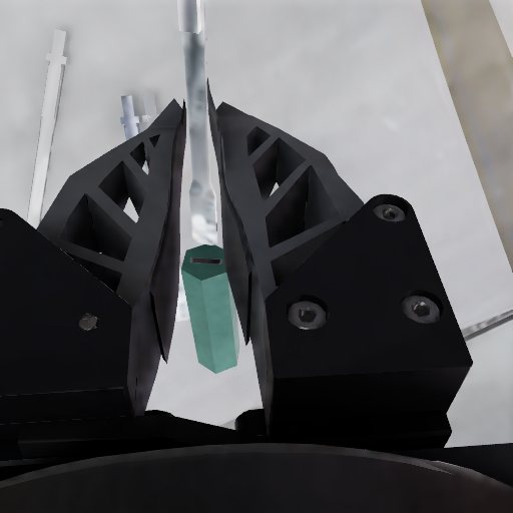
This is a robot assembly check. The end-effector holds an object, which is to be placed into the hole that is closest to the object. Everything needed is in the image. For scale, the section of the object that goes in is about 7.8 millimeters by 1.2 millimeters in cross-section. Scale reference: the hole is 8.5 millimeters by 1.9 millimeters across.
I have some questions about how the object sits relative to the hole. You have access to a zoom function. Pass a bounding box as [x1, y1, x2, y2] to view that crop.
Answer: [140, 180, 260, 300]
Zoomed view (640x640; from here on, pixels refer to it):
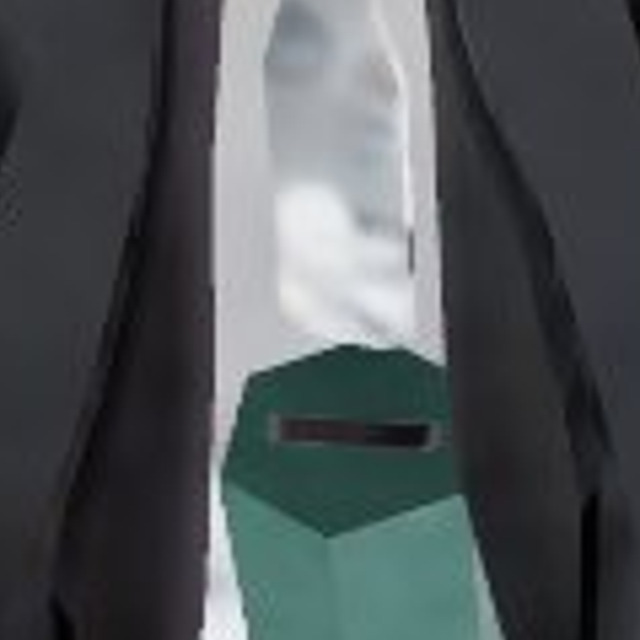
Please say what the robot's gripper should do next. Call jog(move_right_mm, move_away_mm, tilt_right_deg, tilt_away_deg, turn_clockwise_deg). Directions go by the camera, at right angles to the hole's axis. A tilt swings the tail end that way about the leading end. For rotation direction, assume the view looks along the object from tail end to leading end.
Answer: jog(-0.4, -4.4, -3, -1, -10)
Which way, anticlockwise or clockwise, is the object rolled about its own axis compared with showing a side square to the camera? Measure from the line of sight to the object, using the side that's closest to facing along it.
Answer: clockwise
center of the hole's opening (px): x=353, y=432
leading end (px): x=347, y=338
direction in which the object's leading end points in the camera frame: [-0.02, 0.70, 0.71]
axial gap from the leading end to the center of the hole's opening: 3 mm
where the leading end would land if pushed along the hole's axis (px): x=352, y=376
